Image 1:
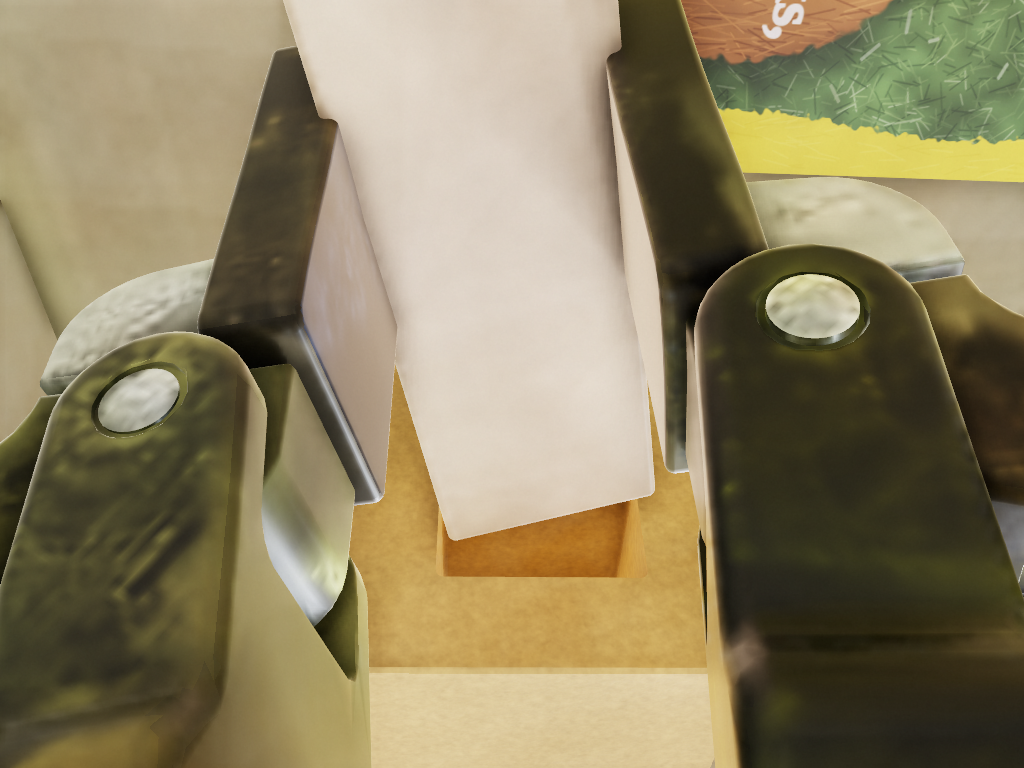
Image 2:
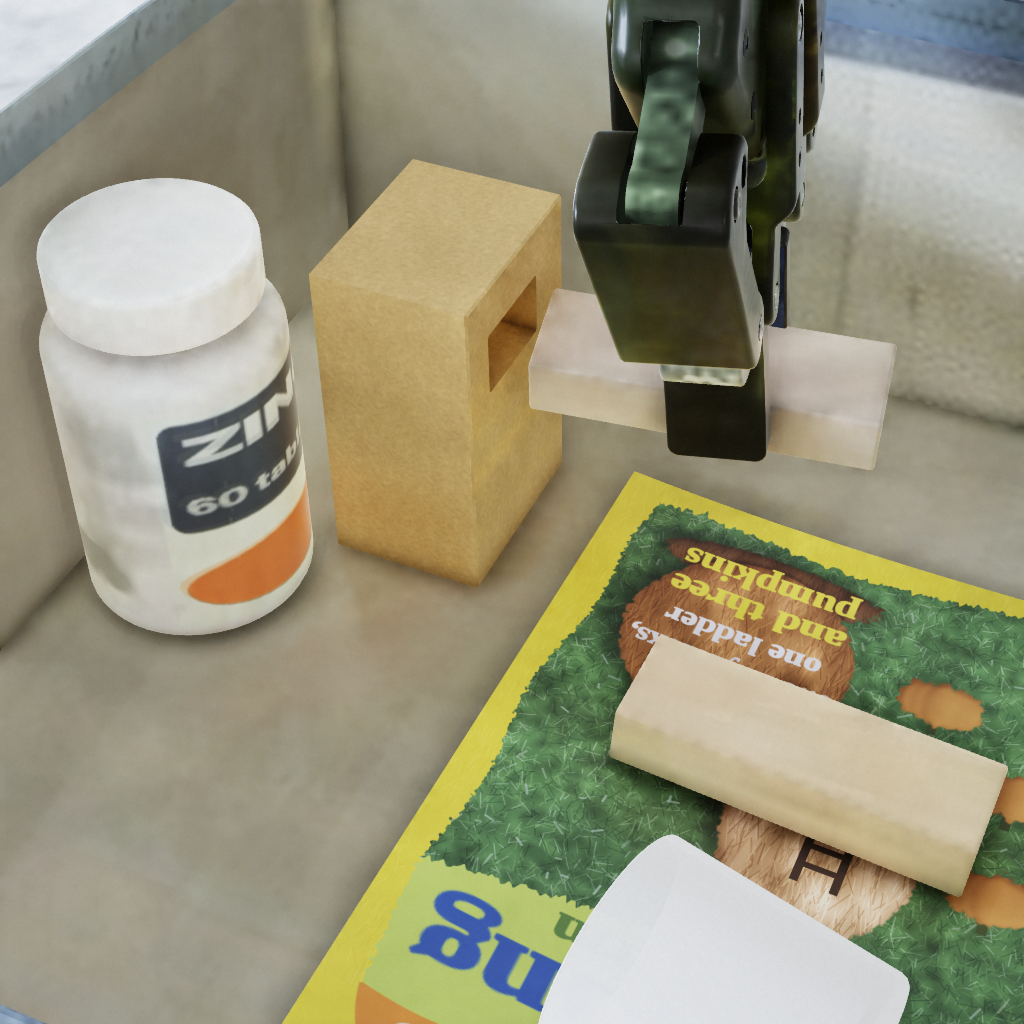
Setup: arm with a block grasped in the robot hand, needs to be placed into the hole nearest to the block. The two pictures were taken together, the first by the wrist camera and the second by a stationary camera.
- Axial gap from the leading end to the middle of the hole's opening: 6.9 mm
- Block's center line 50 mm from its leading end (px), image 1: (465, 82)

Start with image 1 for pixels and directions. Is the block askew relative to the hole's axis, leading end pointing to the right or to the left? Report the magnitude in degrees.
Right, 11 deg

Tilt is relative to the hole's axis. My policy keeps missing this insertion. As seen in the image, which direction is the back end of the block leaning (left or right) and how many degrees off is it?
Left, 11 degrees

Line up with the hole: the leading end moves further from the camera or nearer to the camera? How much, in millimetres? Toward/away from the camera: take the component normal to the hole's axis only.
Nearer, 1.8 mm

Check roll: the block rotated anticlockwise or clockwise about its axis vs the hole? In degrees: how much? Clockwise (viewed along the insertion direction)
Anticlockwise, 9 deg

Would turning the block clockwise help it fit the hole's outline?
Yes.

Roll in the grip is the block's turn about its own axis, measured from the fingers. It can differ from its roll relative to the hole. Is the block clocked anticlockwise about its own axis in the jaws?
Yes
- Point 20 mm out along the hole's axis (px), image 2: (595, 355)
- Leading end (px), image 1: (542, 476)
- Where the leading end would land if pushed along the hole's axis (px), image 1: (539, 512)
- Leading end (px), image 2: (541, 347)
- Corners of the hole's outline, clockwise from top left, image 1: (440, 475), (633, 476), (648, 577), (435, 576)
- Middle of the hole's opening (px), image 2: (513, 333)
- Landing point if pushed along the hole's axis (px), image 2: (513, 340)
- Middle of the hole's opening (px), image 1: (539, 524)
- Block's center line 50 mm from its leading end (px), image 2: (762, 386)
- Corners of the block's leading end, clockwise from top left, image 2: (554, 286), (554, 331), (528, 409), (527, 365)

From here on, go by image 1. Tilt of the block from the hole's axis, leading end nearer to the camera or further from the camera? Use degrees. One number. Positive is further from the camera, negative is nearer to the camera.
-1

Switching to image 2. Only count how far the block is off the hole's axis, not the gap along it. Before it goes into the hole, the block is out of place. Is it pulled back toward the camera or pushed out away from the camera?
Pushed out
